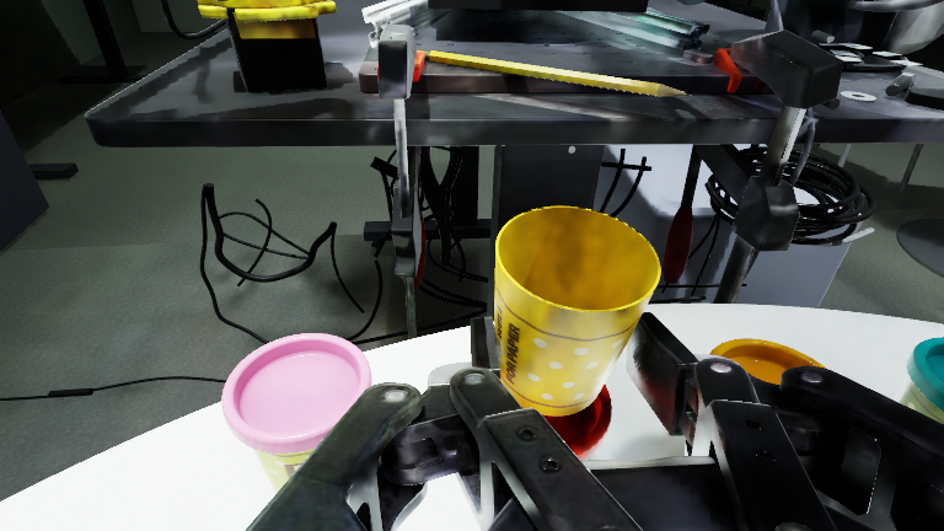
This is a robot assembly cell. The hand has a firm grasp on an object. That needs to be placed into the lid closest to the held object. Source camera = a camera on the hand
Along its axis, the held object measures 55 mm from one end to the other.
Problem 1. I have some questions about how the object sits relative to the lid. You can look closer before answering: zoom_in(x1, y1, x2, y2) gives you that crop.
zoom_in(370, 131, 770, 531)
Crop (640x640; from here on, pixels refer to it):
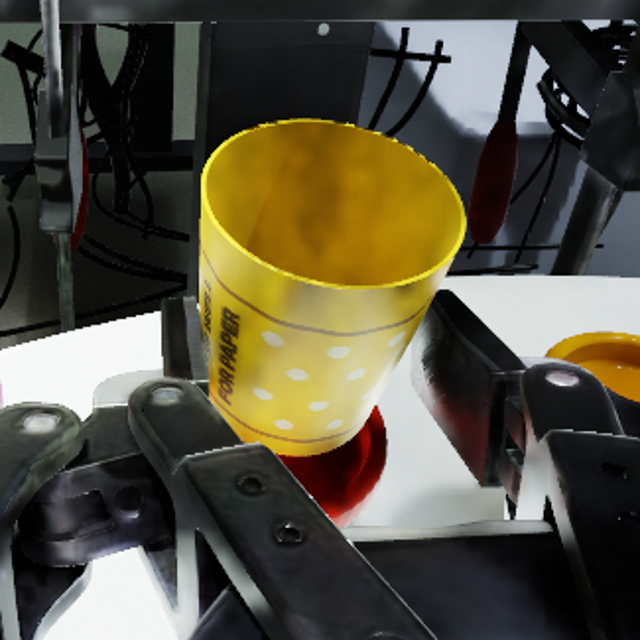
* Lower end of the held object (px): (284, 385)
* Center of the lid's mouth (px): (269, 420)
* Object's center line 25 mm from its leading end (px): (303, 309)
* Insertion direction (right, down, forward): [-0.02, 0.82, 0.57]
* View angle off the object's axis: 39°
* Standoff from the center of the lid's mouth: 4.5 mm
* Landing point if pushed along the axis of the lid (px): (282, 399)
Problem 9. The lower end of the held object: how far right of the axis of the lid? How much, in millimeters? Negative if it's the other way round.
+2.1
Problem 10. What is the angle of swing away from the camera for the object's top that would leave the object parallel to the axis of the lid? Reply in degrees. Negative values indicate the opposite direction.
+6
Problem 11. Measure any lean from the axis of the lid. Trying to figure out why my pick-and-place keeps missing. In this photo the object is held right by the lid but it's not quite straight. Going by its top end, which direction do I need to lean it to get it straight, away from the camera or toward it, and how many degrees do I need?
Away from the camera, 6°
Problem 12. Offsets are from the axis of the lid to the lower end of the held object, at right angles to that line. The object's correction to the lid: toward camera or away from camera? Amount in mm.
Toward camera, 6.6 mm.
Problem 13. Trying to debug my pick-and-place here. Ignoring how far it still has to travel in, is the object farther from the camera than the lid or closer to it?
Farther
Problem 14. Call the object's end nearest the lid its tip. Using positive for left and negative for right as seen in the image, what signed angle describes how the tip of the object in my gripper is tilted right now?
3°
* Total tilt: 7°
